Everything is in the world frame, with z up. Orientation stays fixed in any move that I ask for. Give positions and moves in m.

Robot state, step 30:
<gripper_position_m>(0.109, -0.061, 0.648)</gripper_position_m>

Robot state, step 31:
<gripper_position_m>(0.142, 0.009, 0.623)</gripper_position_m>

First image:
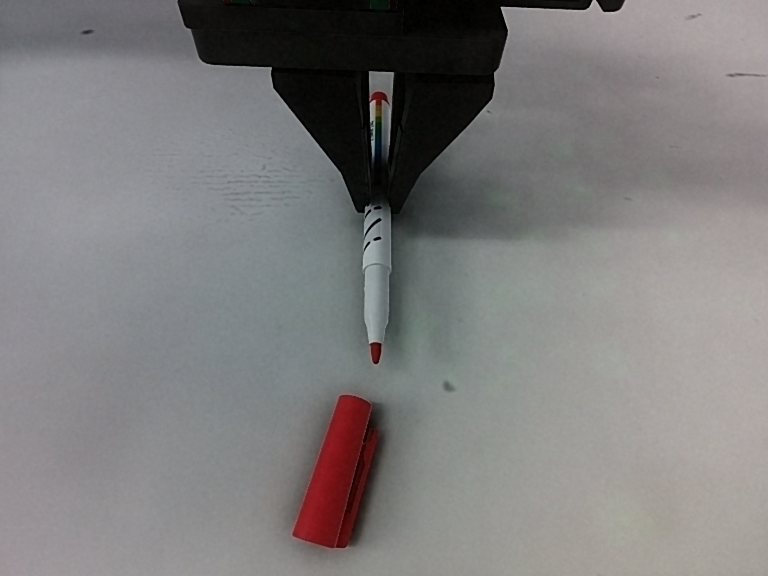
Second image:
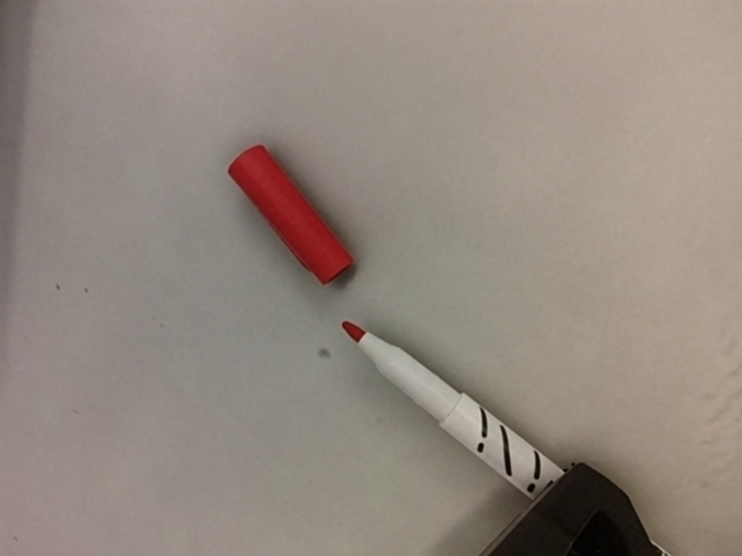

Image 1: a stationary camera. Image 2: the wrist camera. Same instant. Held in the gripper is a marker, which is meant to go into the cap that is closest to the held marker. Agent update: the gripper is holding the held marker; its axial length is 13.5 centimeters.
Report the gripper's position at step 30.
(0.109, -0.061, 0.648)
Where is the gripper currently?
(0.142, 0.009, 0.623)
